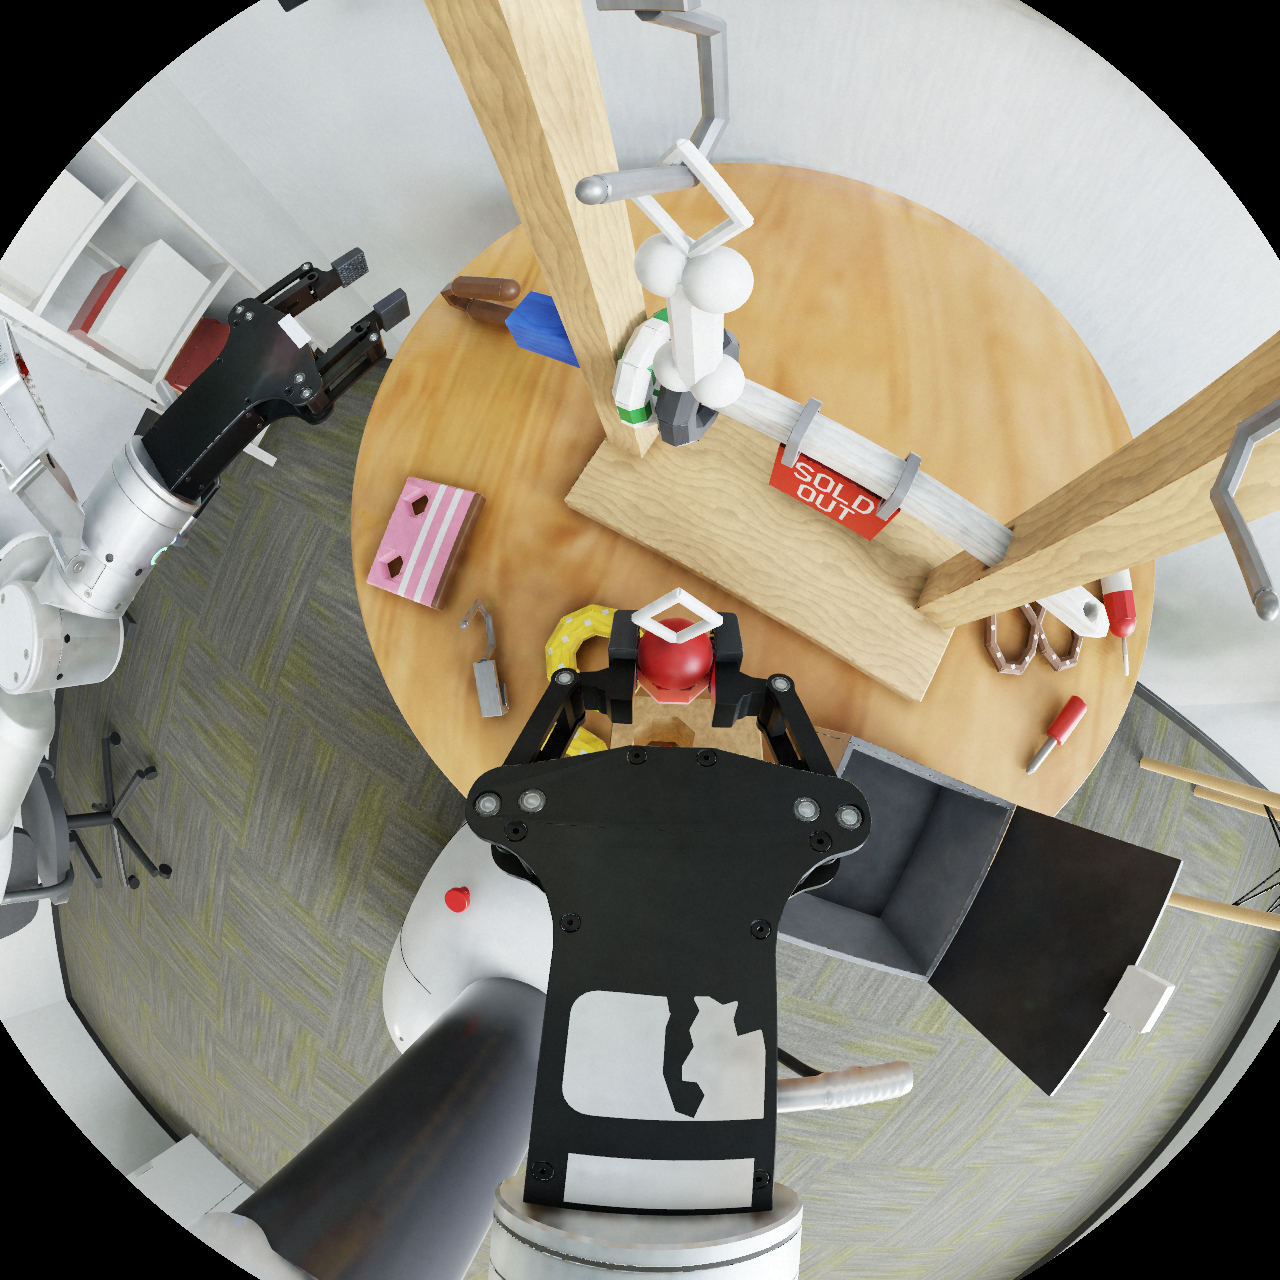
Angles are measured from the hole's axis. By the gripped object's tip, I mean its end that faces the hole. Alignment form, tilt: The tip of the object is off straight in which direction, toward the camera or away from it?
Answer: The tip is off straight by 16° away from the camera.

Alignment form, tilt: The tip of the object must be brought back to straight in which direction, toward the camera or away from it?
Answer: The tip must be brought back 16° toward the camera.

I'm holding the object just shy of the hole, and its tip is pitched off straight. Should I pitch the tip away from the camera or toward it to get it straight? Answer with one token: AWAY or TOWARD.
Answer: TOWARD

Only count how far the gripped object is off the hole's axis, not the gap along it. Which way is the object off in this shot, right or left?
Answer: It's off to the right.

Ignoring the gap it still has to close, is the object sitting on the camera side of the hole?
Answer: No
